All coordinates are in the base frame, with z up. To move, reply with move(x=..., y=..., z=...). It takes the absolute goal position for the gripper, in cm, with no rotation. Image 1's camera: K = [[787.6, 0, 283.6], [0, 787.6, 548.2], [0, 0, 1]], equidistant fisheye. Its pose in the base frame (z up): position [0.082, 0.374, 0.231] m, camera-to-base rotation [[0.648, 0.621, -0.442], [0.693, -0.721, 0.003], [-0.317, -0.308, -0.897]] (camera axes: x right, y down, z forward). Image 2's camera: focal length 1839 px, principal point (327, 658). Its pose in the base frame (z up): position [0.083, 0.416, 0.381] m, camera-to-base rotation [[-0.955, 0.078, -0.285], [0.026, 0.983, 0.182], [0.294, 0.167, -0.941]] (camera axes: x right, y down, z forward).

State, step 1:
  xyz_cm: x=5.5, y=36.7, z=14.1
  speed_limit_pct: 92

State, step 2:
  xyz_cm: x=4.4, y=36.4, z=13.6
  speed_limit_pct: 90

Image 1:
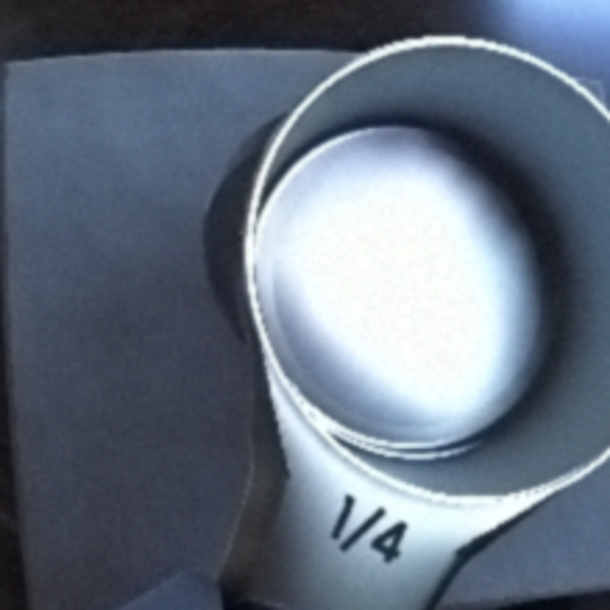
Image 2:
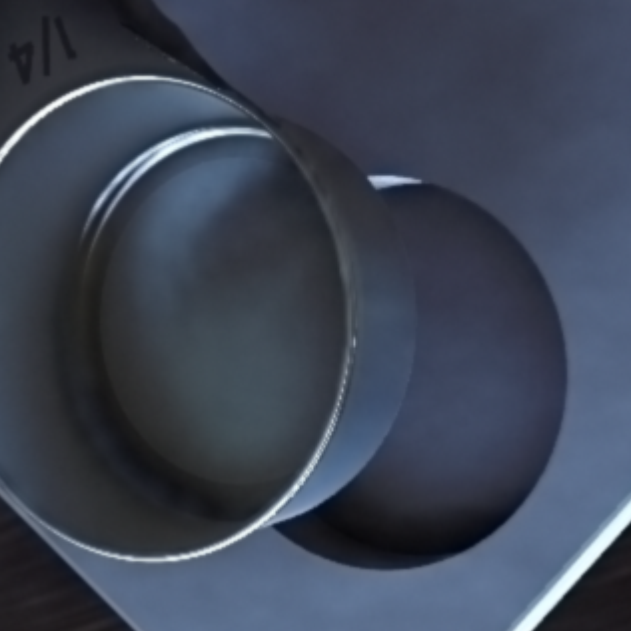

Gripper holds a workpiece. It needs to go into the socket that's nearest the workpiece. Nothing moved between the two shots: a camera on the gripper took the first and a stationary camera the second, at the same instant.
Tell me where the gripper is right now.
x=4.4, y=36.4, z=13.6

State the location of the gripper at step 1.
x=5.5, y=36.7, z=14.1
